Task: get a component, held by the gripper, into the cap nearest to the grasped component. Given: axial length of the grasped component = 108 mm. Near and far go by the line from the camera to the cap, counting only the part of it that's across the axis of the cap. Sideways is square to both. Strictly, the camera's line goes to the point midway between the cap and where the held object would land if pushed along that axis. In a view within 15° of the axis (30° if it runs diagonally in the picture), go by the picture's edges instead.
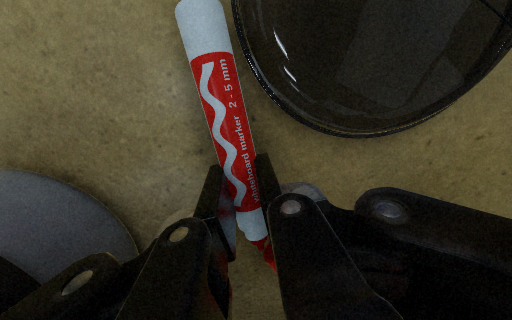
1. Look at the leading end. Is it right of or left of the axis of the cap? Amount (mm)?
4.7 mm left
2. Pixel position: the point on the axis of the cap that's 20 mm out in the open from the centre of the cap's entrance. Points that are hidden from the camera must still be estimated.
(252, 225)
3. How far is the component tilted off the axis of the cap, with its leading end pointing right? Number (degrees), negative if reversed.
-24
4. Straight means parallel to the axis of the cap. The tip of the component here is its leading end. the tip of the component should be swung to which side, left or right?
right
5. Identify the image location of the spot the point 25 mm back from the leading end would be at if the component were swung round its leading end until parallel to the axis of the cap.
(229, 216)
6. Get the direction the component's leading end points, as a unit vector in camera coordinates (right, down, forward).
[0.22, 0.95, 0.23]
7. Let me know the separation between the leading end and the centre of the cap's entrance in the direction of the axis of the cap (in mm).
10.2
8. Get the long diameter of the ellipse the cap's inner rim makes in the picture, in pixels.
24
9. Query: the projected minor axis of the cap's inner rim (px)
15
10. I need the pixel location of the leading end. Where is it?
(261, 248)
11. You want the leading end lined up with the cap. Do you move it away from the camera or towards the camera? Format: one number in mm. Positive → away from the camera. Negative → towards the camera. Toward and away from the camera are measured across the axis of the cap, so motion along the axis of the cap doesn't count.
5.4
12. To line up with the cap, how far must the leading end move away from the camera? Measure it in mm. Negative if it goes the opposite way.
5.4
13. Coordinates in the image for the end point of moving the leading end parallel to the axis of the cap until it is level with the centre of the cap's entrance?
(273, 260)
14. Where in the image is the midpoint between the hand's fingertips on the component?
(243, 175)
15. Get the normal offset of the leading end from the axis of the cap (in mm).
7.1
